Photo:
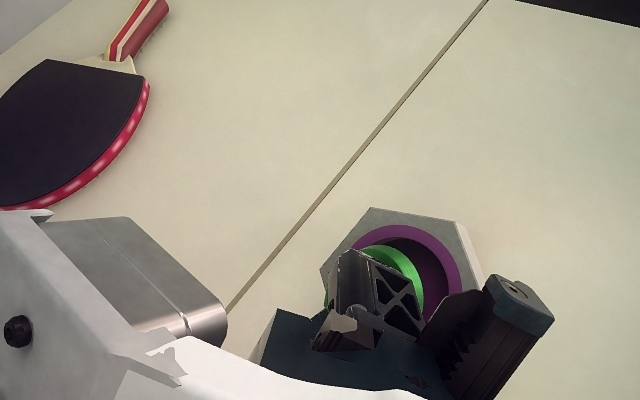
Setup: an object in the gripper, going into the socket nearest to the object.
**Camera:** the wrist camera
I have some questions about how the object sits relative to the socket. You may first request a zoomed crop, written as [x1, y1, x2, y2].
[250, 160, 490, 400]
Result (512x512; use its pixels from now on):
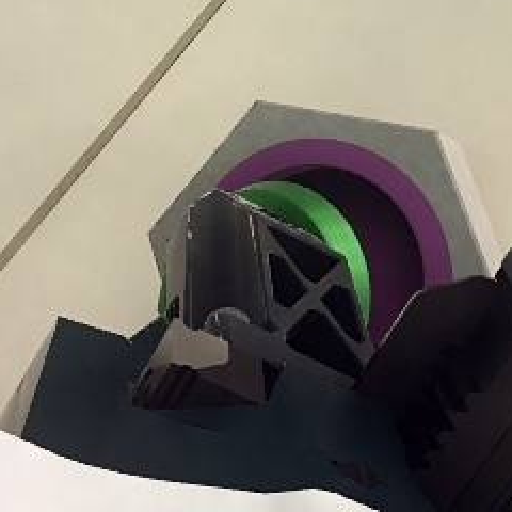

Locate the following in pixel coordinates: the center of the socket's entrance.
[312, 273]

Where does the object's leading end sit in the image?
[274, 290]

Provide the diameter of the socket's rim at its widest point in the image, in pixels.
223

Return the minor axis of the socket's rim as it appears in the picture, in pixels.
210

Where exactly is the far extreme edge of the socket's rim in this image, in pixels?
[212, 288]

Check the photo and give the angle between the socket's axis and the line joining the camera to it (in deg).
16

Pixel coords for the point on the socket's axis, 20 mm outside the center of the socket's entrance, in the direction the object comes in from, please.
[282, 277]

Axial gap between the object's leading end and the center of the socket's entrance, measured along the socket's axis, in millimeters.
9.7 mm

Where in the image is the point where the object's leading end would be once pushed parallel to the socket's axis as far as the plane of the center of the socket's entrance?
[289, 288]

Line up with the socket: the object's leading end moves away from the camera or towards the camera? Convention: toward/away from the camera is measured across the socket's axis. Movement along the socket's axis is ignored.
towards

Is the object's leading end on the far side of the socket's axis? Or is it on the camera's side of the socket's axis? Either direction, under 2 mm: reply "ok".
far side

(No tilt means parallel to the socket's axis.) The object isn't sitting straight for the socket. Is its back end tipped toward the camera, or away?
Away
